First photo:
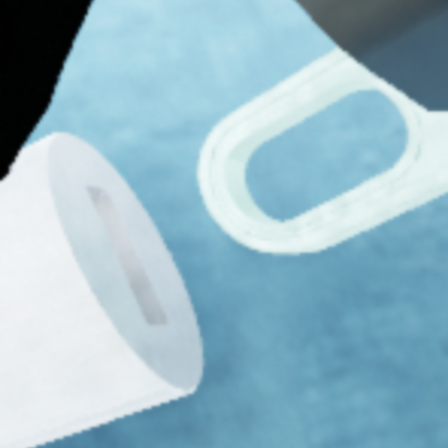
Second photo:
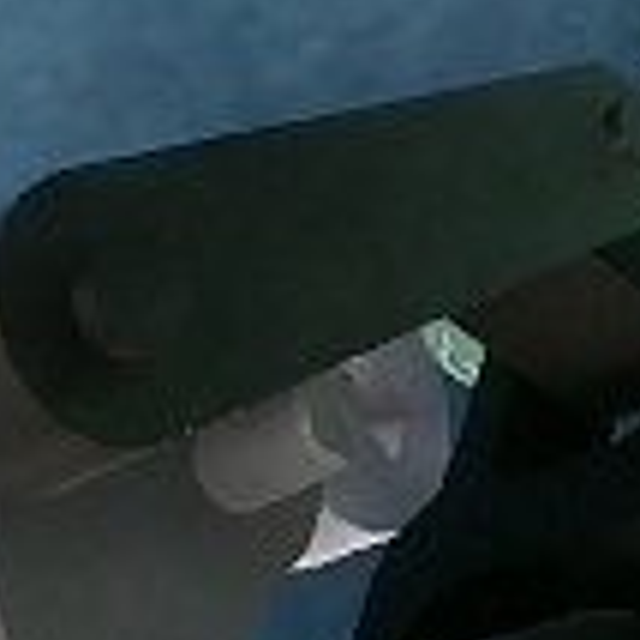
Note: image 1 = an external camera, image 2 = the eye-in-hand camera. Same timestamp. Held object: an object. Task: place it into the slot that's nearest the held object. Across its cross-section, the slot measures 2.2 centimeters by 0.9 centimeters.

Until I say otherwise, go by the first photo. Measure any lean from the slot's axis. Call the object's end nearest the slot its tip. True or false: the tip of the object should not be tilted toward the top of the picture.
False
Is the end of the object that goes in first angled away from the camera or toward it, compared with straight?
away
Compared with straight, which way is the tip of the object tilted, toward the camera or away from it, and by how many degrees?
Away from the camera, 9°
